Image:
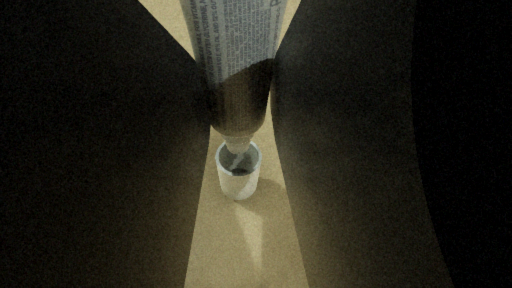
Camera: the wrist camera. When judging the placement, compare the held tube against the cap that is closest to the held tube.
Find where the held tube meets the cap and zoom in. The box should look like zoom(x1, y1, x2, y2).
zoom(160, 90, 290, 220)
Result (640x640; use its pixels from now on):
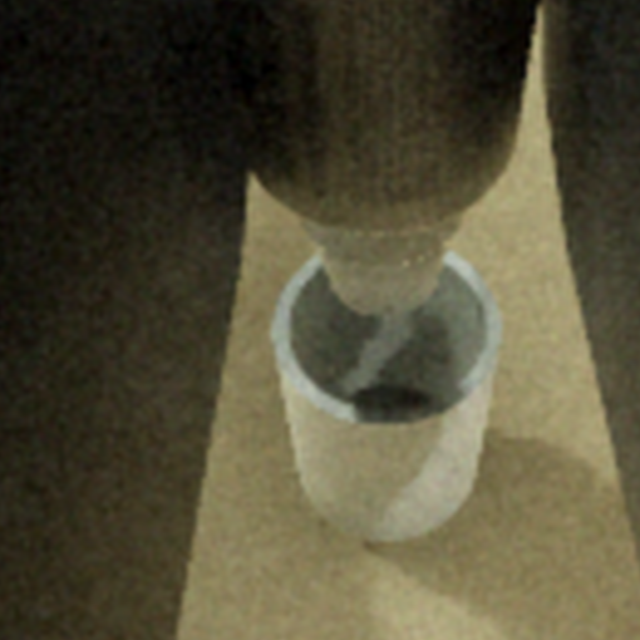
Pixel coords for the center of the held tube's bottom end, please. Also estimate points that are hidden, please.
[383, 277]
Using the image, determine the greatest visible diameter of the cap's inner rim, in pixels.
195
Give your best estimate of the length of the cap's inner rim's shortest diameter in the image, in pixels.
162
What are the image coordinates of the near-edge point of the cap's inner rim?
[386, 411]
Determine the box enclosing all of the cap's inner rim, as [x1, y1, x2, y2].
[290, 247, 484, 409]
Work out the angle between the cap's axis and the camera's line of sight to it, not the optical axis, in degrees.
33
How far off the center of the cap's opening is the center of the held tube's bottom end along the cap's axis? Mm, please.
3 mm
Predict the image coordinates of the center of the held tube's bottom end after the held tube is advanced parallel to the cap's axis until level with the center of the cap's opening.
[383, 303]
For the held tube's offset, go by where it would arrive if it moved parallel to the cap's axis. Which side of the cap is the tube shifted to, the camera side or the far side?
The far side, 2 mm.
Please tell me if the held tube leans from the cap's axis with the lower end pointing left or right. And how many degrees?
1 degree right
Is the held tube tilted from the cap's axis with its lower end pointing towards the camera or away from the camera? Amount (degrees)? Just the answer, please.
1 degree away
